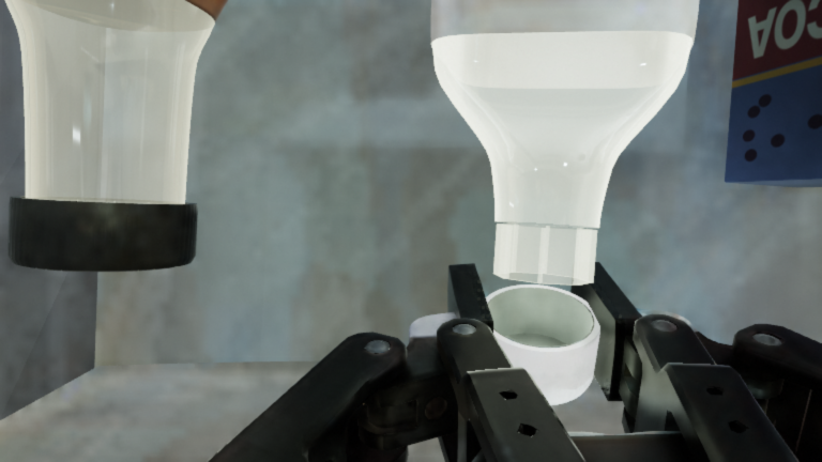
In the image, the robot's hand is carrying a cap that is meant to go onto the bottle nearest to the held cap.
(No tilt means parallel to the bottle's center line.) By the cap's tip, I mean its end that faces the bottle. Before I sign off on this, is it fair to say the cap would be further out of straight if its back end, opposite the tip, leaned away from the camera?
Yes
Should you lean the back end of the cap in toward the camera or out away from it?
toward
